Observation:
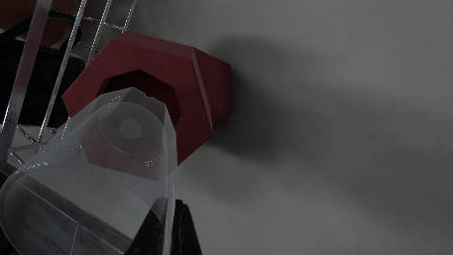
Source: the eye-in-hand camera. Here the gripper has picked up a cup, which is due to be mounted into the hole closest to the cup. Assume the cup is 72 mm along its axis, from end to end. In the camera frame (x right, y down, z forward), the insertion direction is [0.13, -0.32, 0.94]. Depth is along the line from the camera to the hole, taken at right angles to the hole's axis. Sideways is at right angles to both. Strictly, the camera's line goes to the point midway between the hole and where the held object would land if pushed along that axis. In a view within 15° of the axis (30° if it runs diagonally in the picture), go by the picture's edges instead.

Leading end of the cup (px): (131, 126)
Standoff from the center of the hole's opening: 15.0 mm
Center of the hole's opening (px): (136, 115)
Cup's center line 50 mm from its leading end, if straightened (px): (107, 175)
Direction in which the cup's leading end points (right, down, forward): [0.18, -0.47, 0.86]
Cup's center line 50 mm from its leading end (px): (102, 192)
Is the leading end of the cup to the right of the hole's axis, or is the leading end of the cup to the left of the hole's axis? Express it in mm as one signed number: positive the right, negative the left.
0.5
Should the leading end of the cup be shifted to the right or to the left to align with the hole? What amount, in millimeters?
Left, 0.5 mm
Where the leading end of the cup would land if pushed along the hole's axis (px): (136, 116)
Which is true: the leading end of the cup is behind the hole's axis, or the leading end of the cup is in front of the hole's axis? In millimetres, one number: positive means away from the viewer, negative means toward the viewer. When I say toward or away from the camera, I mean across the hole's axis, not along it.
0.2
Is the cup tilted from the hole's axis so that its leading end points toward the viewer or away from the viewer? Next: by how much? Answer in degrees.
Toward, 10.0°
